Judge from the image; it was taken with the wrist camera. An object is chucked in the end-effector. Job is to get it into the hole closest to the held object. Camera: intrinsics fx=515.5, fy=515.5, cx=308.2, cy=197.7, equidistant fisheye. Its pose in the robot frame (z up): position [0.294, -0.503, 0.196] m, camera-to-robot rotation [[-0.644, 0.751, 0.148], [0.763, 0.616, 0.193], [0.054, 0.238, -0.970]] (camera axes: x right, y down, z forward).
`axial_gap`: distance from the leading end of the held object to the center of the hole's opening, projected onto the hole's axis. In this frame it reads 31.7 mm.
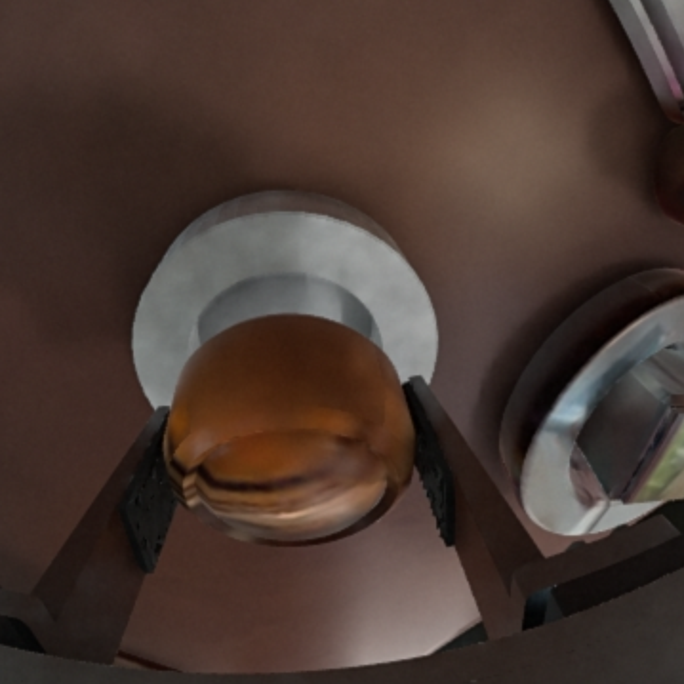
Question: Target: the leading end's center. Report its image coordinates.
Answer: (288, 394)
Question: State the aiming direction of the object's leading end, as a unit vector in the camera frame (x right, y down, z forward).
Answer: [-0.05, -0.38, 0.92]
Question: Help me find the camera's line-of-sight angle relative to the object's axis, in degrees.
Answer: 44
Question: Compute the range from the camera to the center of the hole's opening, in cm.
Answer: 19.2 cm
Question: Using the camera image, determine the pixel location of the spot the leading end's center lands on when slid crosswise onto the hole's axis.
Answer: (287, 414)
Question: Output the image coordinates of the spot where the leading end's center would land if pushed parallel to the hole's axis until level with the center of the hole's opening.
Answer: (286, 344)
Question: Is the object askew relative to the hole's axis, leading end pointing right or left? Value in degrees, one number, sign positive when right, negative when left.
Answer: 0
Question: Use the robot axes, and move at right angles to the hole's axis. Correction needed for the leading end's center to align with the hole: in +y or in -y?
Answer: +y
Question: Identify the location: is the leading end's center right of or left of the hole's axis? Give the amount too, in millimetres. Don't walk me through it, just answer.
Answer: 0.7 mm right
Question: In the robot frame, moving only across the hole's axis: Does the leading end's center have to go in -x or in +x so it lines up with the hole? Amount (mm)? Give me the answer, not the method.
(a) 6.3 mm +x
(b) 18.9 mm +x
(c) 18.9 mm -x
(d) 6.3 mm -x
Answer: a
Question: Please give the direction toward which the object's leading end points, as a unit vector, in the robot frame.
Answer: [-0.12, -0.09, -0.99]
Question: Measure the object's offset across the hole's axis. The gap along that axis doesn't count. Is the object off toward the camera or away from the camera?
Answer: toward the camera
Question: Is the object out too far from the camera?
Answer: No
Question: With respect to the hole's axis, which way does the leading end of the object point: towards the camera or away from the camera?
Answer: Towards
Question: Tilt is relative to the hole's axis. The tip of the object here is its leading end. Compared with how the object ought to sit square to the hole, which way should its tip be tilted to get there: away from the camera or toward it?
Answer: Away from the camera
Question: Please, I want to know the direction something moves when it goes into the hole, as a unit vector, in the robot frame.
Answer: [0.00, 0.00, -1.00]
